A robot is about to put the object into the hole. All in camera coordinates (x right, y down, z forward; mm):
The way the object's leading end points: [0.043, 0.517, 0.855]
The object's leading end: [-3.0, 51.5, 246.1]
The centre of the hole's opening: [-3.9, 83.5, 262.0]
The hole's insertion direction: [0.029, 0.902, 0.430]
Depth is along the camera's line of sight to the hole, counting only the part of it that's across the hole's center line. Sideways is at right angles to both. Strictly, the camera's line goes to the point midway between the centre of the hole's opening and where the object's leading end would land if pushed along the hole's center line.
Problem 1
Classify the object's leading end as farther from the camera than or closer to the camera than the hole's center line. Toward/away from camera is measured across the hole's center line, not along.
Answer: closer
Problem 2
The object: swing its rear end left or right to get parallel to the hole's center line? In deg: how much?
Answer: right, 2 degrees
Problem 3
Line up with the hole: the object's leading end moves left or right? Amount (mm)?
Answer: left, 2.0 mm
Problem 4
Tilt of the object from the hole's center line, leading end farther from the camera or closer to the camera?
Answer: farther
